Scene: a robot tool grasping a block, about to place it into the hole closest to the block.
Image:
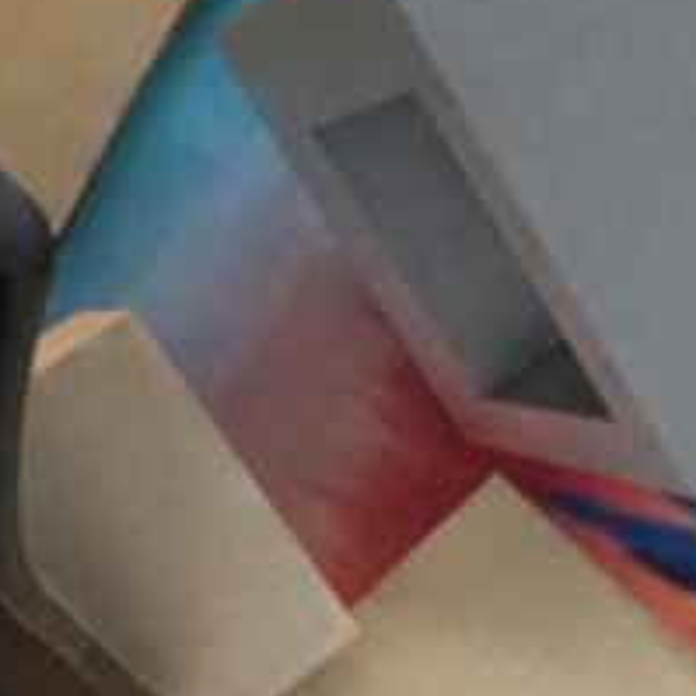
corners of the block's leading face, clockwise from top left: (80, 310), (133, 308), (362, 633), (268, 572)
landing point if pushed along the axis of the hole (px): (457, 287)
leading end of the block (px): (210, 459)
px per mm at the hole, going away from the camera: 1.7

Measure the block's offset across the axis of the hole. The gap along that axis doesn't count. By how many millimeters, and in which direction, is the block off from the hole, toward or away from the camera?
5 mm away from the camera

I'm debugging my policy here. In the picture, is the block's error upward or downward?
Downward

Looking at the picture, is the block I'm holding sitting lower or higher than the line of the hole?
lower
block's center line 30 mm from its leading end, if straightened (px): (49, 571)

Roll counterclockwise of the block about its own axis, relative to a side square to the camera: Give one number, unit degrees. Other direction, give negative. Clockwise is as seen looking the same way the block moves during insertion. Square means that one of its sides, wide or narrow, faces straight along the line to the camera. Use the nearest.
-11

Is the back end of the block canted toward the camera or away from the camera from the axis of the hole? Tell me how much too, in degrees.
toward, 1 deg
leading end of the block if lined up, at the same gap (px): (200, 439)
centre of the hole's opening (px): (452, 265)
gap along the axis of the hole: 51 mm
